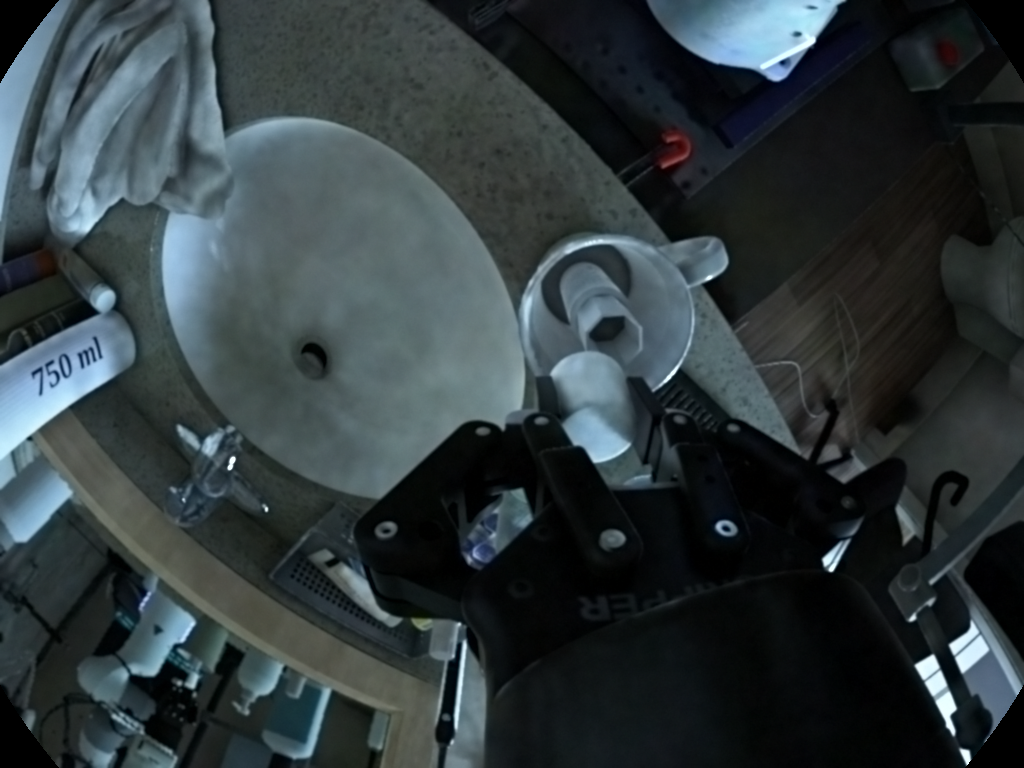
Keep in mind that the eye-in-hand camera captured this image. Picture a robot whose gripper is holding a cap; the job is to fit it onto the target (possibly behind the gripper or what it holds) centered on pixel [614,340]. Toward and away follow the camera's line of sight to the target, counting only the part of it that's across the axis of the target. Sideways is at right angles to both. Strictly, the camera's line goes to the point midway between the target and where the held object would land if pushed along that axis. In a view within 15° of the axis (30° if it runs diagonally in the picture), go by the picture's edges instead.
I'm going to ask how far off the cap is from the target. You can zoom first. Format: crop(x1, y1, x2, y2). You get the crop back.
crop(460, 250, 690, 480)
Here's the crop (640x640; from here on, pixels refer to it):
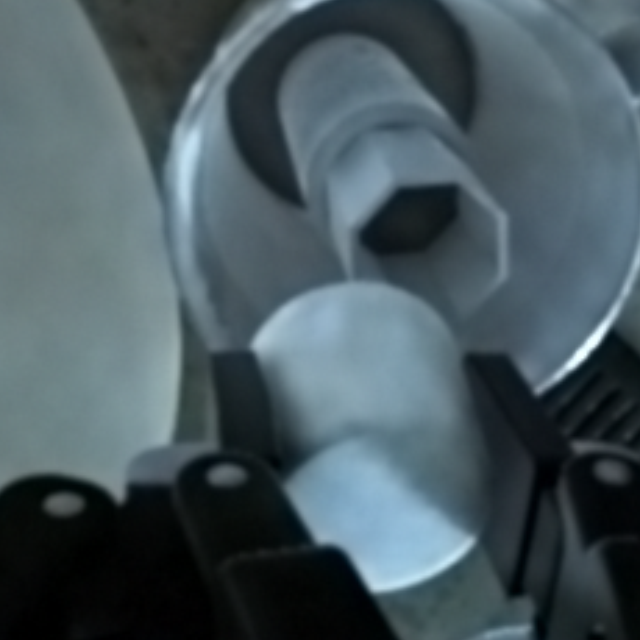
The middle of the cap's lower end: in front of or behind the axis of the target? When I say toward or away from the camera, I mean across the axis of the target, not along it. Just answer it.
behind
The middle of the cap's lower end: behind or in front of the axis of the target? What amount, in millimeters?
behind, 7 mm
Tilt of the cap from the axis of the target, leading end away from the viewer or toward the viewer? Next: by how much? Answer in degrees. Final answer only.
toward, 9°
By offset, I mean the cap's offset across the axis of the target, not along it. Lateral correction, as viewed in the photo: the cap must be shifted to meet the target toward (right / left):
Right
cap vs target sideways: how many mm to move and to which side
20 mm, right
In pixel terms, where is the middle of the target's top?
(430, 252)
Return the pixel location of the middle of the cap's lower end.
(349, 368)
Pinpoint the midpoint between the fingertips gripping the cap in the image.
(352, 406)
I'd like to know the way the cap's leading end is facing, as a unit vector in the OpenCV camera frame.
[0.02, -0.58, 0.81]
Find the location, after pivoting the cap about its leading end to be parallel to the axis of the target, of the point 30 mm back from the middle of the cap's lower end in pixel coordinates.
(377, 465)
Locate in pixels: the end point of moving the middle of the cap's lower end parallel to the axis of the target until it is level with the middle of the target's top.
(339, 331)
